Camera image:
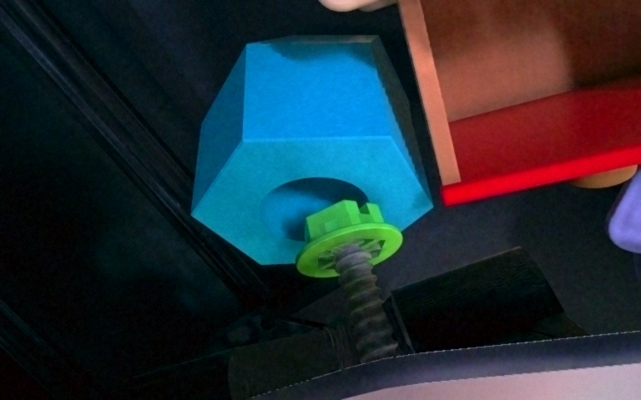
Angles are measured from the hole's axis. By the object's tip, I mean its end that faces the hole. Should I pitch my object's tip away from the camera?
Yes.
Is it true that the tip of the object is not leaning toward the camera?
No
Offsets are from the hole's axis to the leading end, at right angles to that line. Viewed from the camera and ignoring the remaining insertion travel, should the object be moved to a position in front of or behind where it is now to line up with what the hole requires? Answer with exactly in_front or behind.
behind
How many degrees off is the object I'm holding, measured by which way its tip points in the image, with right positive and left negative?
-10°
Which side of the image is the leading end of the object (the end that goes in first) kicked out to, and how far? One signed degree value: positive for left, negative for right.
10°
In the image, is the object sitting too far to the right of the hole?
Yes
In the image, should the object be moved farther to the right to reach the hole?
No
